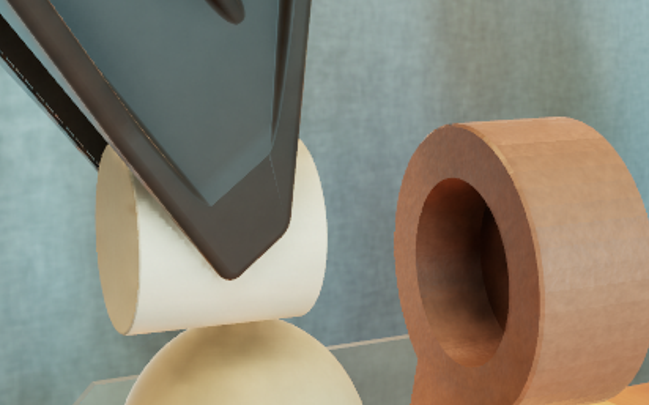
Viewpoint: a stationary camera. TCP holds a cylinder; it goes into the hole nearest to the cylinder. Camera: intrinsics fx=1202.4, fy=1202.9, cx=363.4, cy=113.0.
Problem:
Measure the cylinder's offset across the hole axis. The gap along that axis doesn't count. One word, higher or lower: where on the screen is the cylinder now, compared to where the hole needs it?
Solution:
higher
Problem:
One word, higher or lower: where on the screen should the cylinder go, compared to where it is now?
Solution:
lower
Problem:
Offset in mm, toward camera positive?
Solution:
7 mm
